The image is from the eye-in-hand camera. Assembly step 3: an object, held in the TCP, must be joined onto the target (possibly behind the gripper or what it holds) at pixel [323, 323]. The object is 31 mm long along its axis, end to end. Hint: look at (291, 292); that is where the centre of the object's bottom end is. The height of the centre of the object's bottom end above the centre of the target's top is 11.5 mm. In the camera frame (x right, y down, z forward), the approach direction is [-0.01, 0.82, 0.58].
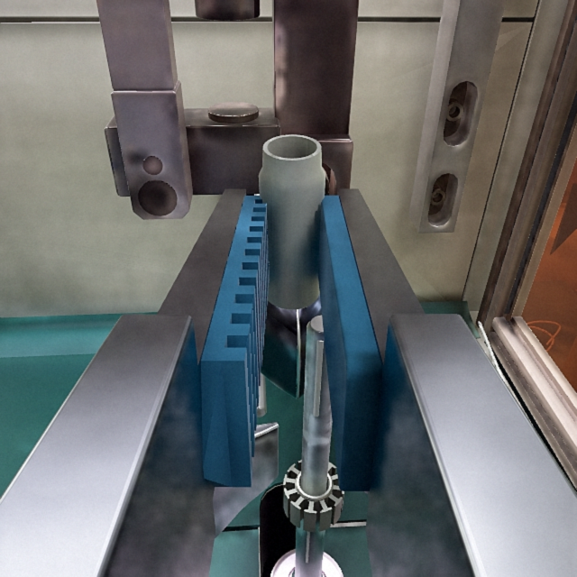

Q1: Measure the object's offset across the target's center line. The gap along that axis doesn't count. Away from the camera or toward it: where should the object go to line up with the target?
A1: Away from it
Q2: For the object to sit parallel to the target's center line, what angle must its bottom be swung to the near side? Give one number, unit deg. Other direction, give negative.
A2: 6
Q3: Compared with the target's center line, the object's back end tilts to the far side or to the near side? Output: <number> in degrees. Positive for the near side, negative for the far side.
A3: 6
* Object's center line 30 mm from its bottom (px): (291, 149)
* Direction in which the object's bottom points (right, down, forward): [0.00, 0.76, 0.65]
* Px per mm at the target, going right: 4.6
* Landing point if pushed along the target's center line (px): (291, 336)
